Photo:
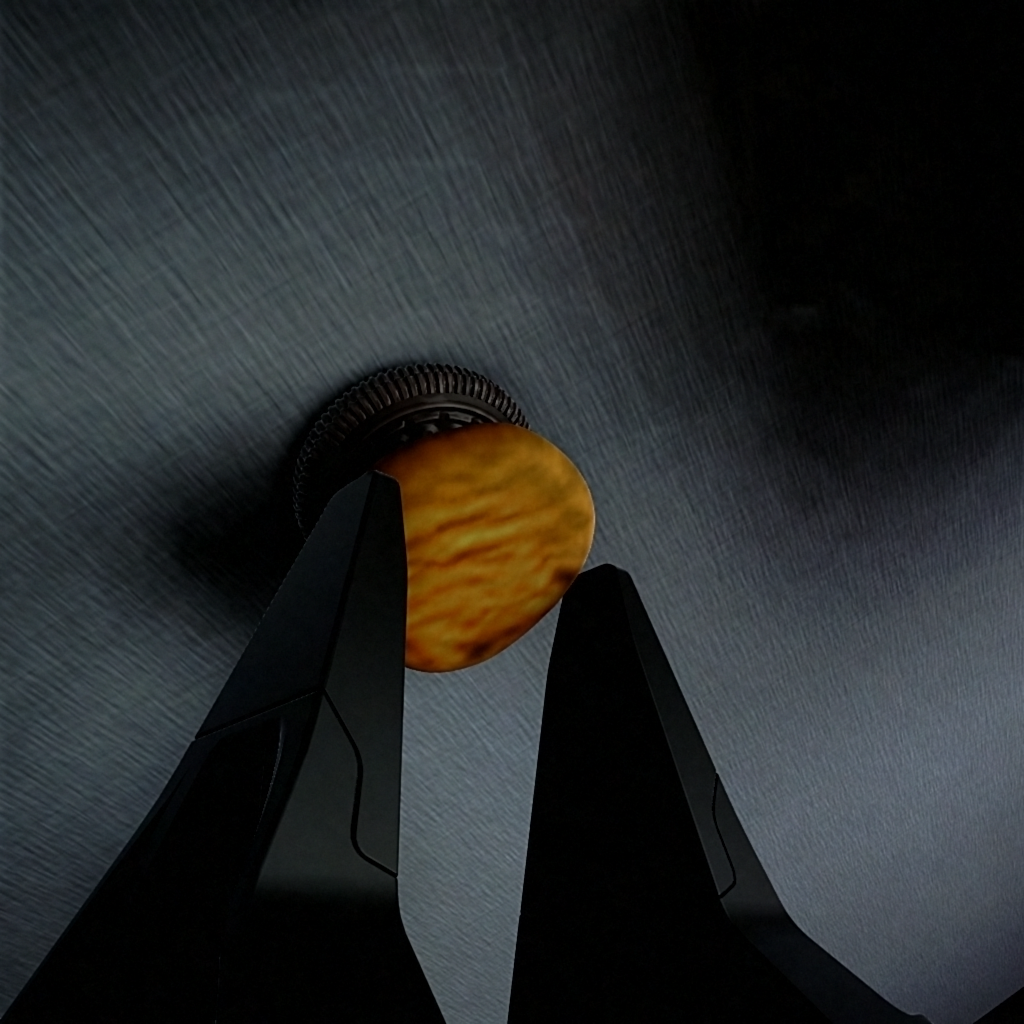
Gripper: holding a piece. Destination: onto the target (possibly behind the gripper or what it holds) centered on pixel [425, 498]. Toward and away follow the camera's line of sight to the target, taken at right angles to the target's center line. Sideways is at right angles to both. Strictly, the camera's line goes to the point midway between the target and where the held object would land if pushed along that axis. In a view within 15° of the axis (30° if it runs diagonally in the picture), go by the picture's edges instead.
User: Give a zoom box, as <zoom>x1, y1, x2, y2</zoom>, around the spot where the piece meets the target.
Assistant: <zoom>190, 250, 680, 740</zoom>
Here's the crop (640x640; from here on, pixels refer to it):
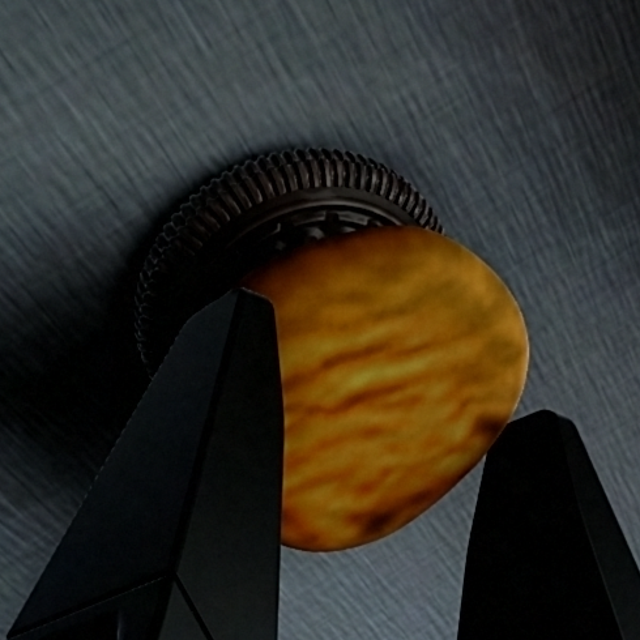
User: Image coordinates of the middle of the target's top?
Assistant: (307, 324)
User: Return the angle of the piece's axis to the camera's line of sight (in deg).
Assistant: 41°
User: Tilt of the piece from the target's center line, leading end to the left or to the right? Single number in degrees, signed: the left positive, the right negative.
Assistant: 1
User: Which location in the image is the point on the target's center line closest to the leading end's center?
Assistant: (354, 398)
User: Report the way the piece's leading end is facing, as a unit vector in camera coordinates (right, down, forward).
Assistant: [-0.42, -0.52, 0.75]
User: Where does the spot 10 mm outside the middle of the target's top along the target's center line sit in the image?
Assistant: (333, 366)
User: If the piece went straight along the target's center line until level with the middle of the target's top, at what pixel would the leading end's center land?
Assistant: (299, 310)
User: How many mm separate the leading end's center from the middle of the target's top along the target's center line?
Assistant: 17.1 mm
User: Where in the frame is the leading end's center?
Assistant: (346, 383)
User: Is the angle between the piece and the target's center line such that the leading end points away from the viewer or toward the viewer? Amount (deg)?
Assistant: 0°
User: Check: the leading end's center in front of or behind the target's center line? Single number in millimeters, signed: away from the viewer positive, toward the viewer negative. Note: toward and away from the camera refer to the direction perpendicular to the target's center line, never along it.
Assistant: -2.7
